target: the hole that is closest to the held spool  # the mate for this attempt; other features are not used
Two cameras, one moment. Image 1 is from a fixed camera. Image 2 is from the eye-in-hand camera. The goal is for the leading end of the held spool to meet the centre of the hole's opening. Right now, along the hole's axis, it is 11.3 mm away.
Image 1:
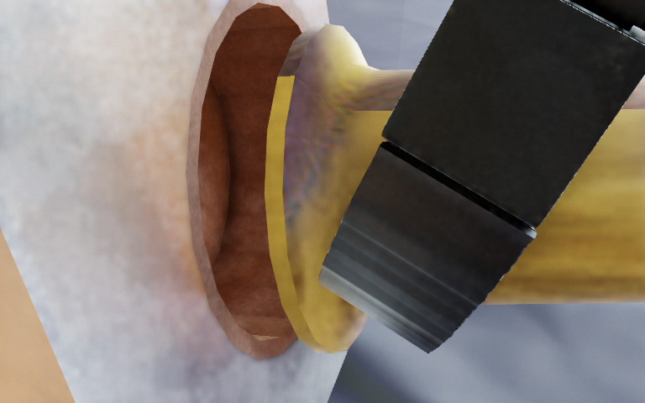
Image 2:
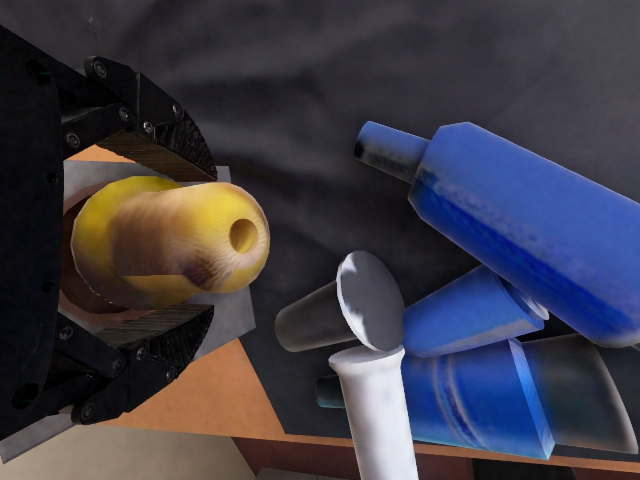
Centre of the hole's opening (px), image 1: [280, 173]
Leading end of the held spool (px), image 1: [330, 189]
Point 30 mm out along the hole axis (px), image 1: [394, 172]
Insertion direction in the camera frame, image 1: [-0.94, -0.01, 0.33]
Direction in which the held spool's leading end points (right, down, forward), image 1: [-0.94, 0.01, 0.34]
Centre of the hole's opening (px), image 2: [138, 252]
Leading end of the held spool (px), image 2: [156, 242]
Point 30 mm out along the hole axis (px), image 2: [159, 251]
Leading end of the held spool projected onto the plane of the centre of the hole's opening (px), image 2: [148, 243]
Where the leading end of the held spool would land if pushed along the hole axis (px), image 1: [290, 188]

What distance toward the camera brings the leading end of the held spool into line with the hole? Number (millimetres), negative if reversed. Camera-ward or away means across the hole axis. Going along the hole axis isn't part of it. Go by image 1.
7.5

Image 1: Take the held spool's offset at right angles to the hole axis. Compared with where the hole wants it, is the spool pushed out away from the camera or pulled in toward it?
Pushed out

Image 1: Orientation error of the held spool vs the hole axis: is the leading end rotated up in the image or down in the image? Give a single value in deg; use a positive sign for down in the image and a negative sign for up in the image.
1

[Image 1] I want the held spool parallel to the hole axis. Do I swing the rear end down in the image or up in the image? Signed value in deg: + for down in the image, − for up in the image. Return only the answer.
1

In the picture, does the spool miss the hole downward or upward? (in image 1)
It misses downward in the picture.

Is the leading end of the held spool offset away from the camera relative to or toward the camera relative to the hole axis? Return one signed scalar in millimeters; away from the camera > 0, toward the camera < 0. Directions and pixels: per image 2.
6.4
